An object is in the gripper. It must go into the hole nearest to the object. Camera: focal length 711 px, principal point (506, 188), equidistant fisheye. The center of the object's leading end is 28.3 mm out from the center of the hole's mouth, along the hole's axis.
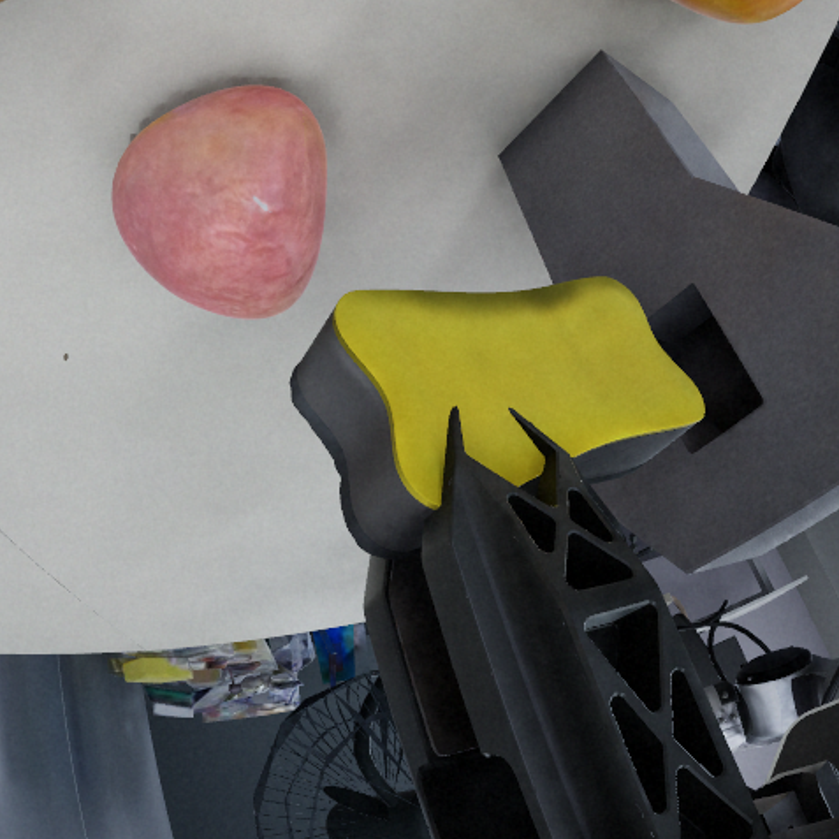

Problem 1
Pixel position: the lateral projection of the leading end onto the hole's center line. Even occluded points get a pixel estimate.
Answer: (625, 350)

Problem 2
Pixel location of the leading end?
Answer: (635, 369)

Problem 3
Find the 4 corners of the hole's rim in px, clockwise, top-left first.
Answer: (629, 332), (694, 279), (765, 403), (690, 456)

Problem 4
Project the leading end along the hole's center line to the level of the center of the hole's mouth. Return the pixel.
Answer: (701, 383)

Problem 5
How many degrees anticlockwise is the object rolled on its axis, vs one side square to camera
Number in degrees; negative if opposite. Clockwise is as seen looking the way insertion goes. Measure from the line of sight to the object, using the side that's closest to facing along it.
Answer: 23.7

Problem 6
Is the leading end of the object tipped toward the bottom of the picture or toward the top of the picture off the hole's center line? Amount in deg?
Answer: 15.0 degrees up

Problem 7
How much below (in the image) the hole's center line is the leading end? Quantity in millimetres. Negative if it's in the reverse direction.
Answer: 3.4

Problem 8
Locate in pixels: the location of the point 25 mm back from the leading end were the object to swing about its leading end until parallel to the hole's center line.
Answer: (557, 352)

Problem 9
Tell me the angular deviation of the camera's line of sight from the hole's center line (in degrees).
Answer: 30.5

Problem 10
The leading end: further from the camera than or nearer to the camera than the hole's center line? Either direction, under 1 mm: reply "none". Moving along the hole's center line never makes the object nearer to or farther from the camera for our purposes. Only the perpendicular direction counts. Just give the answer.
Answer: nearer

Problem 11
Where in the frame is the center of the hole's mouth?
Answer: (692, 366)

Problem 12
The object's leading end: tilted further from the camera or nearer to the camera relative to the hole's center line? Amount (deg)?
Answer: 2.4 degrees further

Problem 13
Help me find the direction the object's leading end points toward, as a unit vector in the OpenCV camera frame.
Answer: [0.70, 0.05, 0.71]
